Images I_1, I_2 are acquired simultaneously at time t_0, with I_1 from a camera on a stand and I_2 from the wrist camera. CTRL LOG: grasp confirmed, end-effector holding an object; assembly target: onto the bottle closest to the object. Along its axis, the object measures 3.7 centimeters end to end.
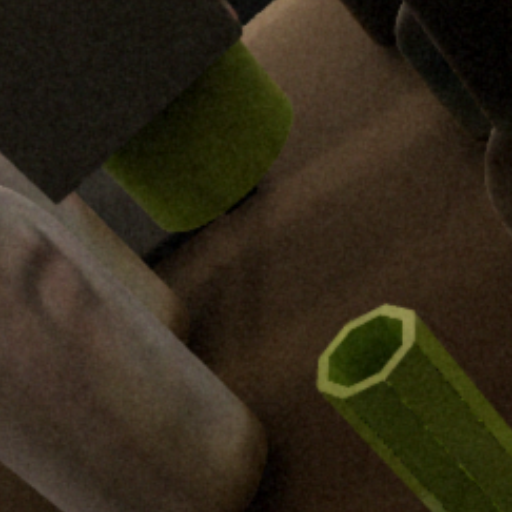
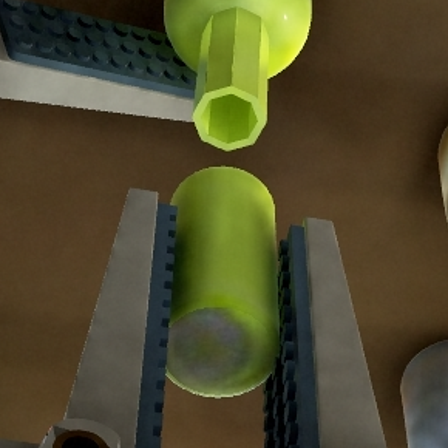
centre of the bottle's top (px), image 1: [363, 350]
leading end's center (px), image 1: [227, 168]
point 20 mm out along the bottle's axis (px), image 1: [252, 226]
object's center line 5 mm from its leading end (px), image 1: [194, 132]
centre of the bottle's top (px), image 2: [229, 118]
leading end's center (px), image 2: [222, 209]
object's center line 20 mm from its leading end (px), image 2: [219, 281]
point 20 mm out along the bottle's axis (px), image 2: [225, 178]
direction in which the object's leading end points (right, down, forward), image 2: [0.01, -0.54, 0.84]
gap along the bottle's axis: 27 mm
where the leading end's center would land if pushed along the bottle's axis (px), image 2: [227, 127]
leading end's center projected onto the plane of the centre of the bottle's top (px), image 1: [377, 340]

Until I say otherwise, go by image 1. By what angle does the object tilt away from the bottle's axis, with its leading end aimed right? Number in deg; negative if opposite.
0

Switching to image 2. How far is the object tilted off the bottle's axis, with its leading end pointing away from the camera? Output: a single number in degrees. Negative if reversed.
0
